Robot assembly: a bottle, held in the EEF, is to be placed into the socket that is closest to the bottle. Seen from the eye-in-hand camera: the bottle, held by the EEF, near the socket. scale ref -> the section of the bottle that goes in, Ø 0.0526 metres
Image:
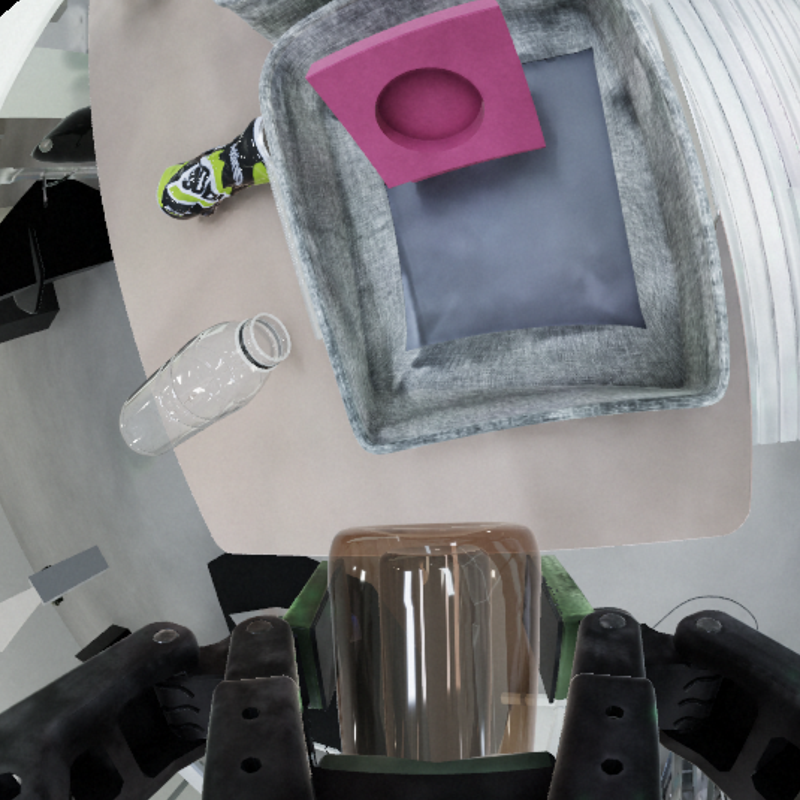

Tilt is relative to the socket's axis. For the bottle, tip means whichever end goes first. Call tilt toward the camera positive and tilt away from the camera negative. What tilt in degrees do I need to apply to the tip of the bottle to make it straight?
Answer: -7°
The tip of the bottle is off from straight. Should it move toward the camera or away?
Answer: away
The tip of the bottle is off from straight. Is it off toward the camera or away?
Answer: toward
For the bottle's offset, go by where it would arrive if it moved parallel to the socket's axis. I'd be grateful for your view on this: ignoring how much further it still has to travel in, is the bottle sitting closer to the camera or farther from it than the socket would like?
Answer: closer
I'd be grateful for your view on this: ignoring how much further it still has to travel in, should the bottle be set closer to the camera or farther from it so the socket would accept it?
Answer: farther
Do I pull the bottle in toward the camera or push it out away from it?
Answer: Push it out away from the camera, 10.8 mm.
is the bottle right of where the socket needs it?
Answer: no
